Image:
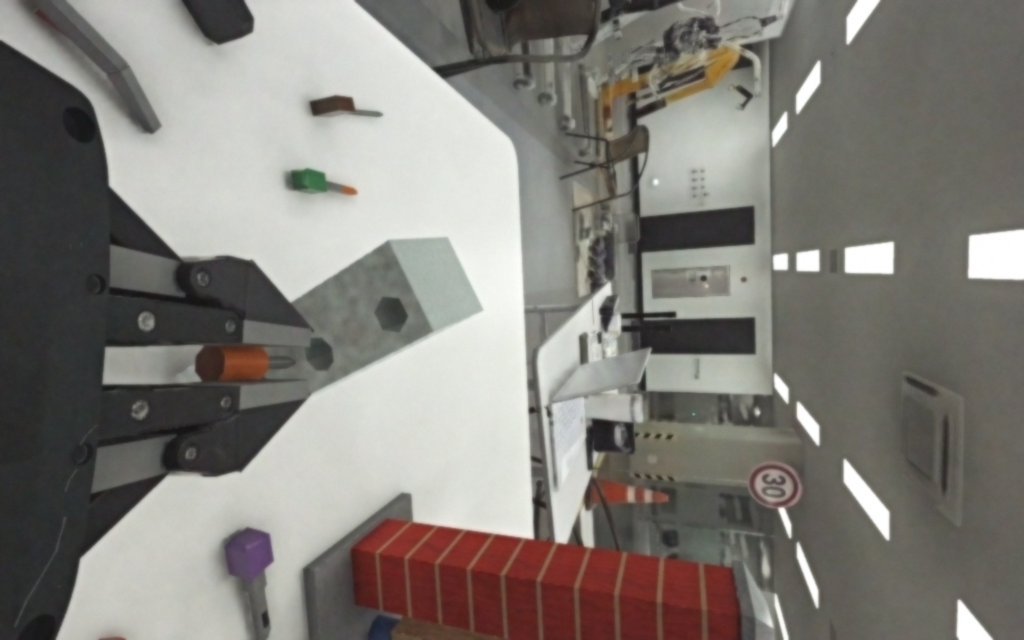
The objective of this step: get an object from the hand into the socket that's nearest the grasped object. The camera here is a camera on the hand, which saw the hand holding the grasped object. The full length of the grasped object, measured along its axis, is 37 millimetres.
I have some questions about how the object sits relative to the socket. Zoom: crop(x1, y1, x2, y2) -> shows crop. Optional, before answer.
crop(190, 290, 360, 460)
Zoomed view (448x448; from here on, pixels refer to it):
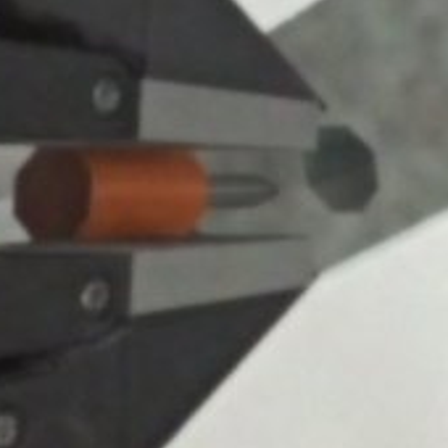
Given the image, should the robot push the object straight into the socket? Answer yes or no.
No. Tilt the object's back end 13° down in the image and 8° away from the camera, pivoting on its leading end. Shift the object 0.94 cm toward the camera. Then push it straight in.
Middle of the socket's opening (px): (340, 169)
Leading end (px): (275, 190)
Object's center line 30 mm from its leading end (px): (101, 193)
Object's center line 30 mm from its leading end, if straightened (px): (92, 254)
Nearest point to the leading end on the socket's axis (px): (321, 176)
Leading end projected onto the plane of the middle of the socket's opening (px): (294, 183)
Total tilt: 15°
